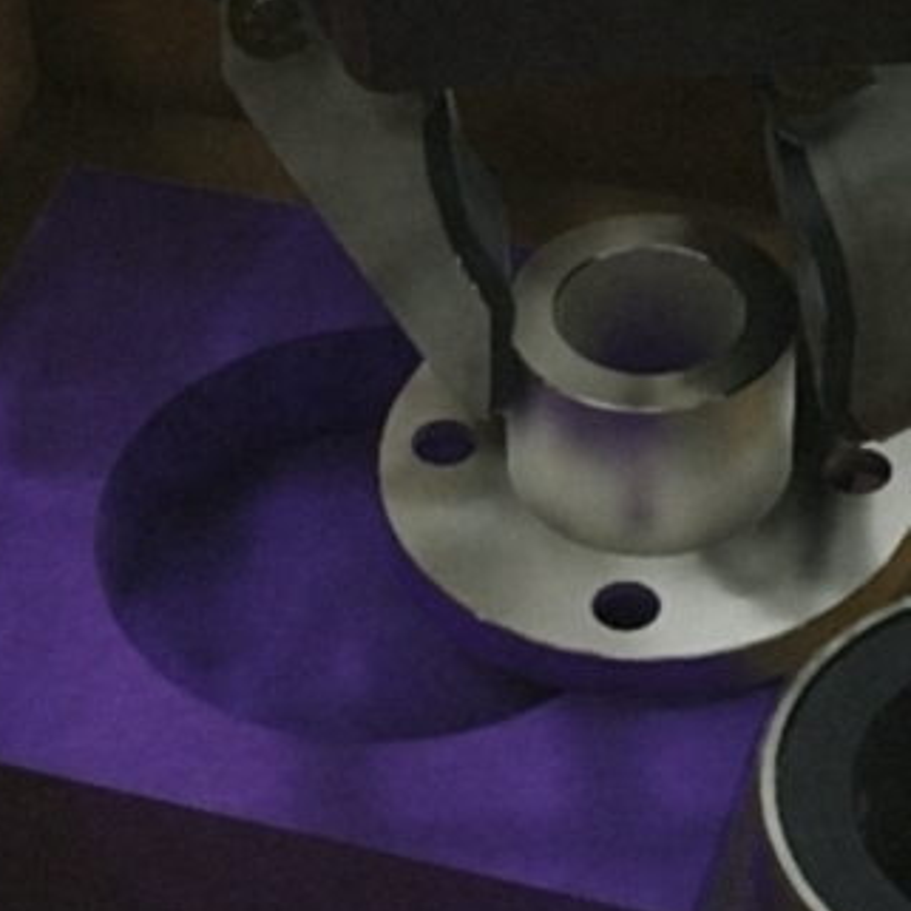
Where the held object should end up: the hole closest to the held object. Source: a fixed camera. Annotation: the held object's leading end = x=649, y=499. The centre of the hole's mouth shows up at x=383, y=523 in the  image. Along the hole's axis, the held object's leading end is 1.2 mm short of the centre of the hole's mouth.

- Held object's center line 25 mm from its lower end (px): x=649, y=317
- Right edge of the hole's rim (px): x=676, y=515
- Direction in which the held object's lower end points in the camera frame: [0.09, 0.68, 0.73]
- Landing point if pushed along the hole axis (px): x=649, y=507
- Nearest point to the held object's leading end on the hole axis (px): x=382, y=514

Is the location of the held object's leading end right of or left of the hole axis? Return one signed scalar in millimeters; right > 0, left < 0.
27.1

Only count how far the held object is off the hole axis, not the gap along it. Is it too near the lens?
No

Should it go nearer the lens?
Yes

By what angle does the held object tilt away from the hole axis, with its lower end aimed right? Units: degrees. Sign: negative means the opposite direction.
1
